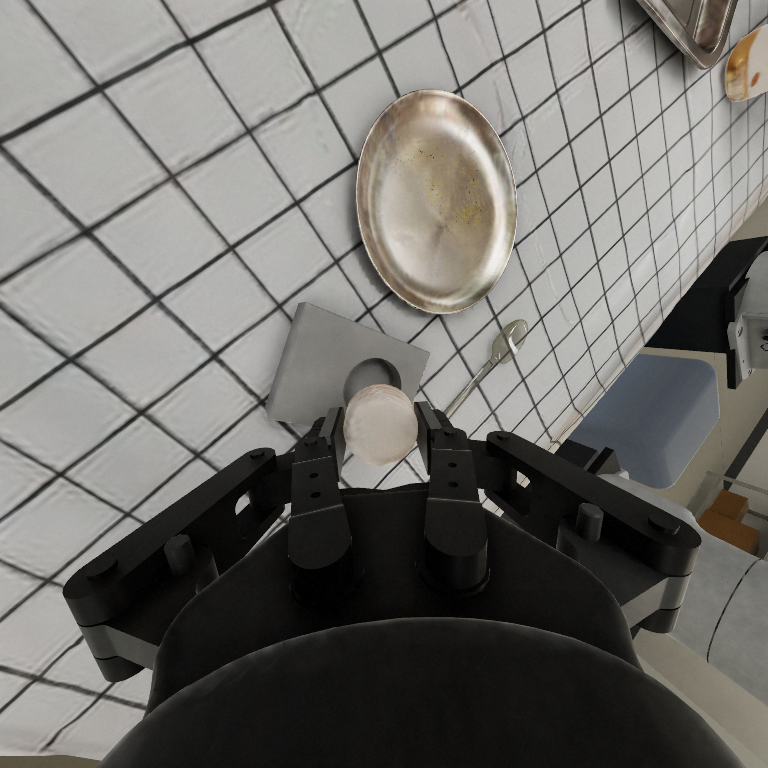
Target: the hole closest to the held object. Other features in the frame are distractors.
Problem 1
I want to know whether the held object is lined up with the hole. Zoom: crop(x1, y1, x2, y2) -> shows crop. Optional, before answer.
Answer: crop(280, 290, 450, 460)
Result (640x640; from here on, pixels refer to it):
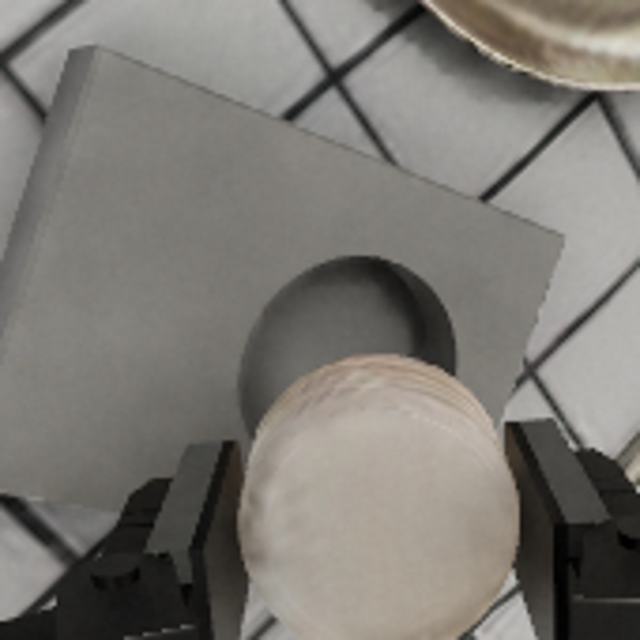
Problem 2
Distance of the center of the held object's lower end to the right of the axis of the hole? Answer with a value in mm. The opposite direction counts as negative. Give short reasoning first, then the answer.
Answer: Leading end at [376, 480], hole at [353, 378]
Gap along the axis ≈ 31.0 mm
Pushed straight in, it lands at [300, 424]
Its miss has a component of 53.4 px left
Scale that way ≈ 5.36 px/mm
Offset = 53.4 / 5.36 = 10.0 mm
=> -10.0
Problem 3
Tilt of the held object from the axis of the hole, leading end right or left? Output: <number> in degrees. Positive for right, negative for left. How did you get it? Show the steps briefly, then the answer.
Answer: Leading end at [376, 480]
20 mm back along its center line: [380, 541]
If it were straight, that would be at [440, 527]
The difference has a component of 55.4 px left
At about 6.93 px/mm, that's 55.4 / 6.93 = 8.0 mm
Its tail end leans asin(8.0 / 20) = 24° that way, so its leading end points right
=> +24
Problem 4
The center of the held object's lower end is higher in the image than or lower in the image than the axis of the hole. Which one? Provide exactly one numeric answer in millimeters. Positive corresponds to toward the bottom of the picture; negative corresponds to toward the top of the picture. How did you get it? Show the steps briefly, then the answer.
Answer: Leading end at [376, 480], hole at [353, 378]
Gap along the axis ≈ 31.0 mm
Pushed straight in, it lands at [300, 424]
Its miss has a component of 38.9 px toward the bottom of the picture
Scale that way ≈ 5.53 px/mm
Offset = 38.9 / 5.53 = 7.0 mm
=> +7.0
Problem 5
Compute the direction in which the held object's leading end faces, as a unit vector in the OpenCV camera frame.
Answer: [-0.04, -0.29, 0.96]
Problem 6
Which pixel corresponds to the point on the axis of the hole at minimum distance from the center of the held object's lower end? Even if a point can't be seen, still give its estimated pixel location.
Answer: [436, 425]
